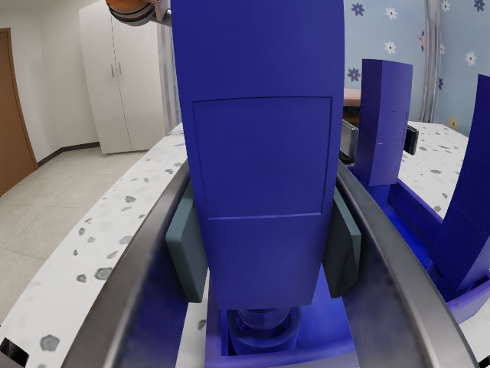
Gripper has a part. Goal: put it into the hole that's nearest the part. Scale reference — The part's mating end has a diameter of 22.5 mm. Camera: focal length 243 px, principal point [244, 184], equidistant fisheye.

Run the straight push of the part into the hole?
No. Shift the part 0.002 m closer to the camera. Then push it straight in.
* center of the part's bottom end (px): [263, 310]
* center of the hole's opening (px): [263, 314]
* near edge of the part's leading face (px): [263, 330]
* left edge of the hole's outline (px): [234, 314]
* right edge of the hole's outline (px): [293, 313]
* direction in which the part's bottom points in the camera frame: [0.05, 0.88, 0.48]
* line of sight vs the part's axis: 31.5°
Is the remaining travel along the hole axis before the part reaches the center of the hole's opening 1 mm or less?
yes
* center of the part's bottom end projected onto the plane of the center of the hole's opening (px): [263, 311]
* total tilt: 0.6°
